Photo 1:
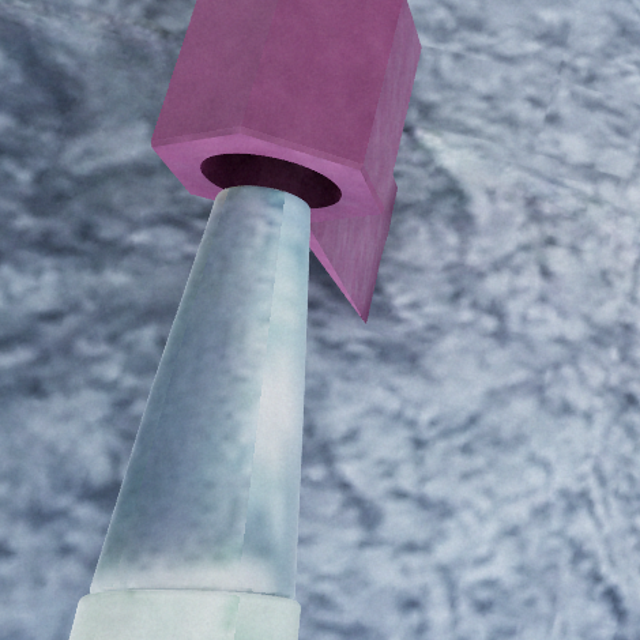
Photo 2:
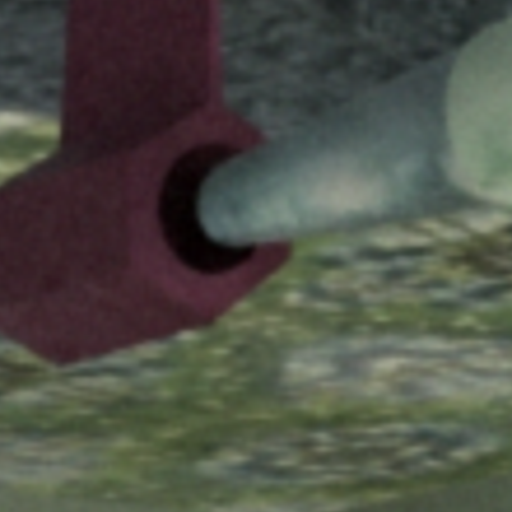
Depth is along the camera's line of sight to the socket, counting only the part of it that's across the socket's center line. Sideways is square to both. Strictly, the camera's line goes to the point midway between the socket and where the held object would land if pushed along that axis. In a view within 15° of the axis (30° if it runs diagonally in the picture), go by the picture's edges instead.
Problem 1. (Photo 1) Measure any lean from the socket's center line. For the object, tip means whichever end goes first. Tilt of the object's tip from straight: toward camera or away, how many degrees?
Away, 1.9°
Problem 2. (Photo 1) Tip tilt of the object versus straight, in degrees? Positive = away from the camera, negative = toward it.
+1.9°
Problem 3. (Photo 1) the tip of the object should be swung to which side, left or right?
right
